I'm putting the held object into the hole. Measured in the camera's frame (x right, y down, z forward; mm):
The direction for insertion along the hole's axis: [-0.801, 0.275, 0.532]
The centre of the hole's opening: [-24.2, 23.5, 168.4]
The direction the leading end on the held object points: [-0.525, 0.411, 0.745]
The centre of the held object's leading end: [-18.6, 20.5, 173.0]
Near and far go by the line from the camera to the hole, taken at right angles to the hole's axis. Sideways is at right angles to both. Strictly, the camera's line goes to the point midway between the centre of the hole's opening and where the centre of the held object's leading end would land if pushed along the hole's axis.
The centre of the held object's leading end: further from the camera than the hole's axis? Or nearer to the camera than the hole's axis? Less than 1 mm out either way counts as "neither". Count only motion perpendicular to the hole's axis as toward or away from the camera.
further
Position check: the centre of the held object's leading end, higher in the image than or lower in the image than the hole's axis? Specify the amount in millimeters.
higher, 2 mm
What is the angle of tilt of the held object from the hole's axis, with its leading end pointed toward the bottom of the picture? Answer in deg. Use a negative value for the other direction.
11
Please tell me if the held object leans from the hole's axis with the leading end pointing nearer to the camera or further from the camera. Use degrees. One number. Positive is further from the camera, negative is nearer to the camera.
19
